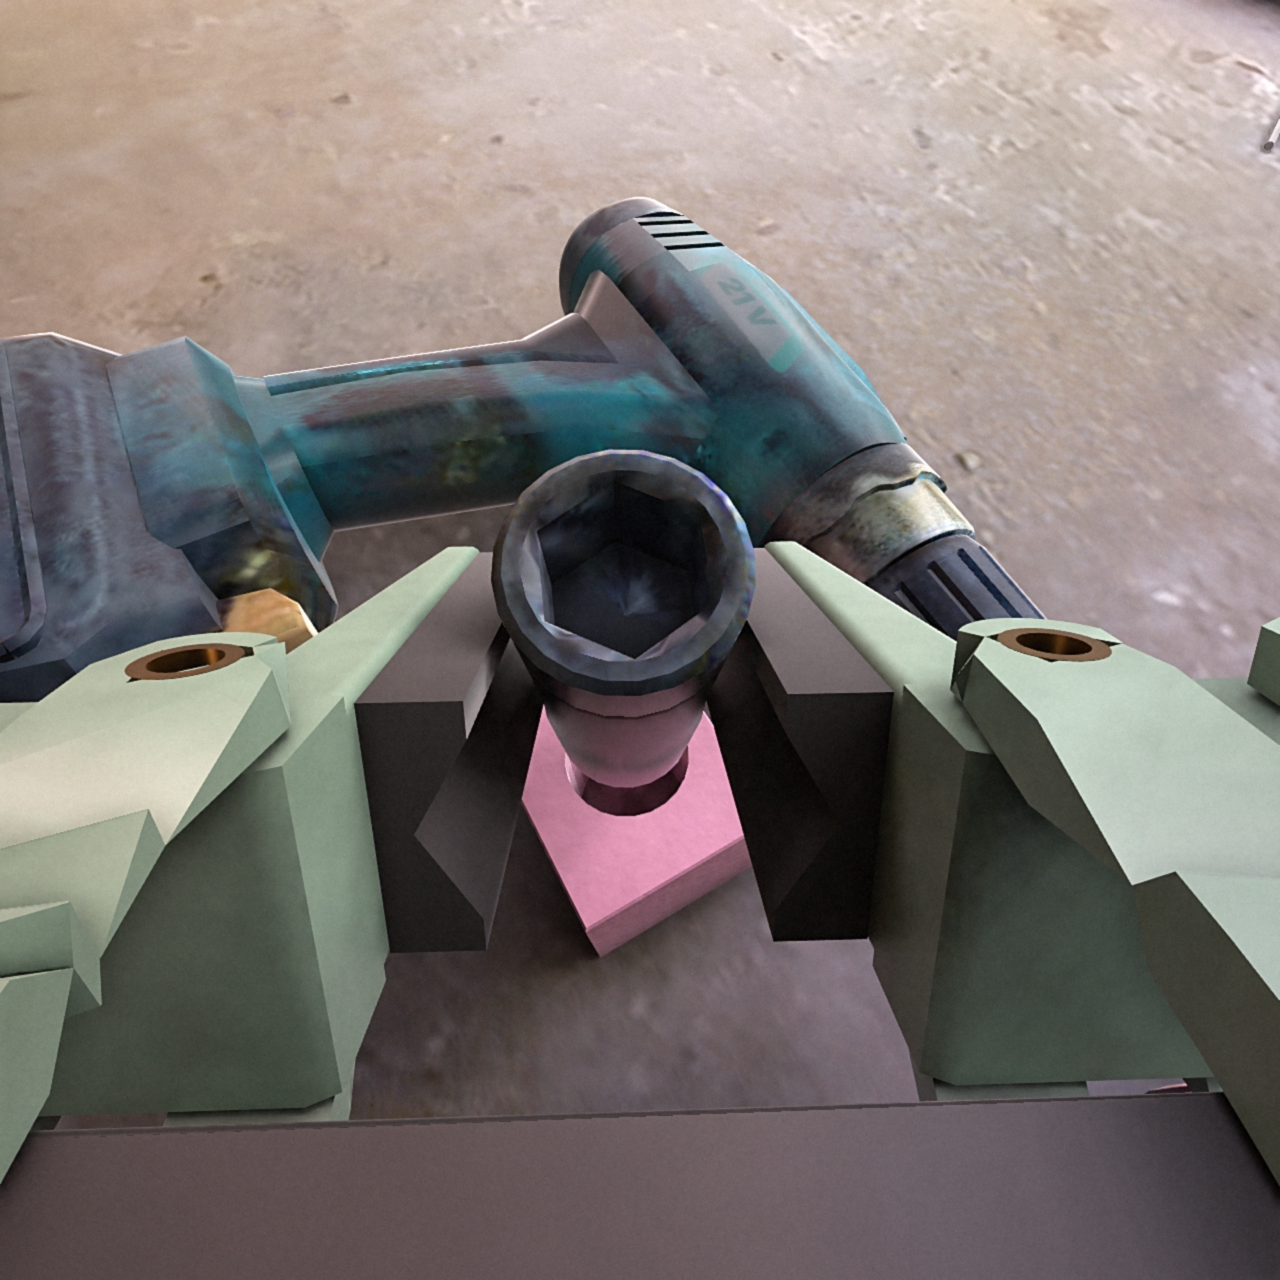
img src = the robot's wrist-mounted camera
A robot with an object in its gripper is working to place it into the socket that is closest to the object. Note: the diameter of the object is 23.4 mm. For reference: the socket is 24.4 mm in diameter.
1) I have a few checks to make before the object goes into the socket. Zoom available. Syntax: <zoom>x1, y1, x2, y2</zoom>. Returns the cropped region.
<zoom>280, 190, 1010, 920</zoom>
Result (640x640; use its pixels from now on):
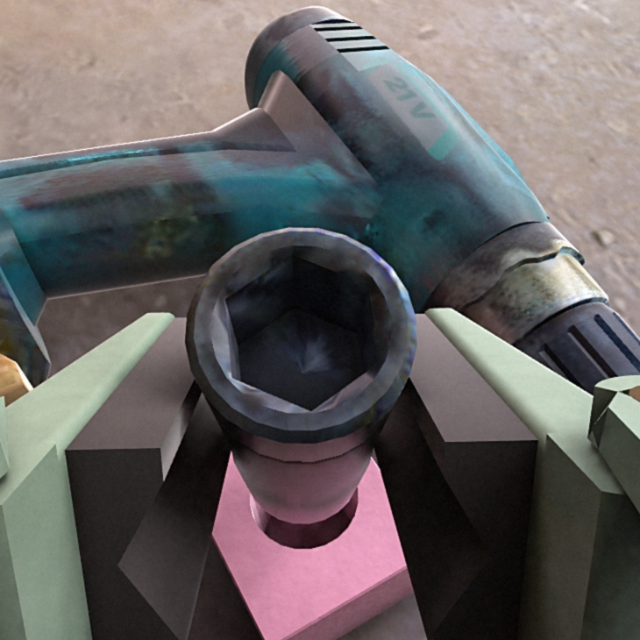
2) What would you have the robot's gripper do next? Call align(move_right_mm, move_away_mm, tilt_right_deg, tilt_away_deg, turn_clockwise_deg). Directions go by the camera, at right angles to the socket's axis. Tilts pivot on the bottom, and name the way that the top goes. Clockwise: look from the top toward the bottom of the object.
align(-0.4, 0.0, -1, 13, 0)
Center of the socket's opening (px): [303, 495]
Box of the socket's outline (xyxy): [249, 446, 358, 549]
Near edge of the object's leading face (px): [309, 524]
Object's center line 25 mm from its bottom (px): [302, 439]
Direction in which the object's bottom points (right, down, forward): [-0.02, 0.28, 0.96]
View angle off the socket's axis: 21°
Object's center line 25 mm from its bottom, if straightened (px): [295, 407]
